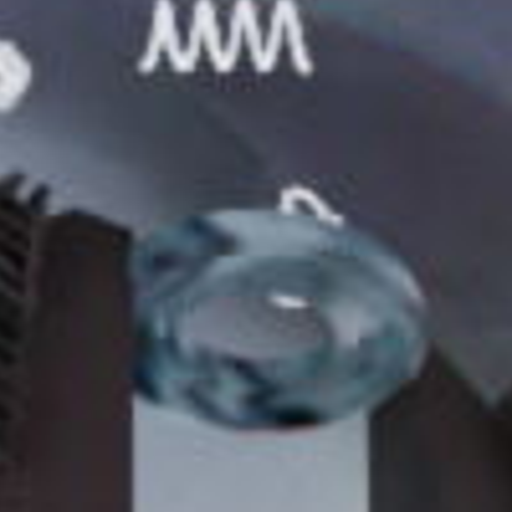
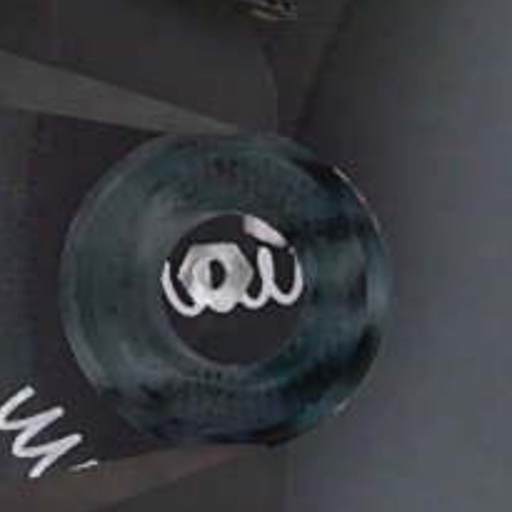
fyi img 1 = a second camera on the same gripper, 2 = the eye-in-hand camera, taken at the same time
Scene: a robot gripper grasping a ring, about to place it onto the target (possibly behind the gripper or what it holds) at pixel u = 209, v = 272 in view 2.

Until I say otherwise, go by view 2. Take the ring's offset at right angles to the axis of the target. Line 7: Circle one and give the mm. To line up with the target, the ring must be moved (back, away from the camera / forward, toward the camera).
Back, away from the camera, 5.4 mm

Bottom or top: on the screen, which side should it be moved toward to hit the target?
top
